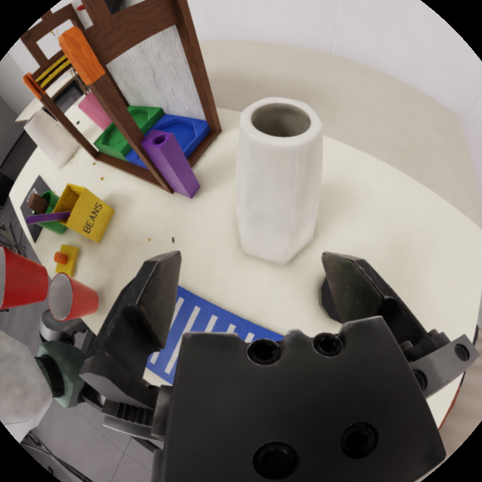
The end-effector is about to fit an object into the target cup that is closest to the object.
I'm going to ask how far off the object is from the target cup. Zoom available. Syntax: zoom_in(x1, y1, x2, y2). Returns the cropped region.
zoom_in(0, 220, 120, 340)
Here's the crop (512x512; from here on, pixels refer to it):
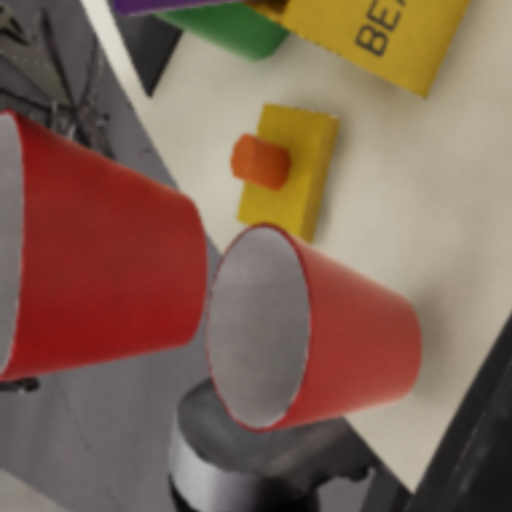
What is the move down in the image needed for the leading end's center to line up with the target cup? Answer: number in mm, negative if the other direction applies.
9.7
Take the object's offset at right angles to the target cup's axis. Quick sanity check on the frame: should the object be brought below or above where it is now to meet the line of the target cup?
Below
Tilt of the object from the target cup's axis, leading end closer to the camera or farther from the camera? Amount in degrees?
closer, 2.9 degrees
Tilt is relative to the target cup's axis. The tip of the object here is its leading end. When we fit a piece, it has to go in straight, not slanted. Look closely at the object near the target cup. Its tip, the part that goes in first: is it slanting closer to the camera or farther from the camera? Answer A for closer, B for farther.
A
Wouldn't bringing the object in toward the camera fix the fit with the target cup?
No
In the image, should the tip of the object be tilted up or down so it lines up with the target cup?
down
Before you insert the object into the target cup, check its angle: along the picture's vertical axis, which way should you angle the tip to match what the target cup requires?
Down
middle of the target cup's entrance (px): (254, 326)
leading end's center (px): (177, 269)
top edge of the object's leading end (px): (181, 192)
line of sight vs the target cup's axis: 55.8 degrees
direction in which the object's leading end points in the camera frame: [0.16, 0.22, 0.96]
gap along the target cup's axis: 29.9 mm
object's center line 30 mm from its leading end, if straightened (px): (73, 242)
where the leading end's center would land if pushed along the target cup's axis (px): (269, 290)
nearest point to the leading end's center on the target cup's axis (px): (162, 308)
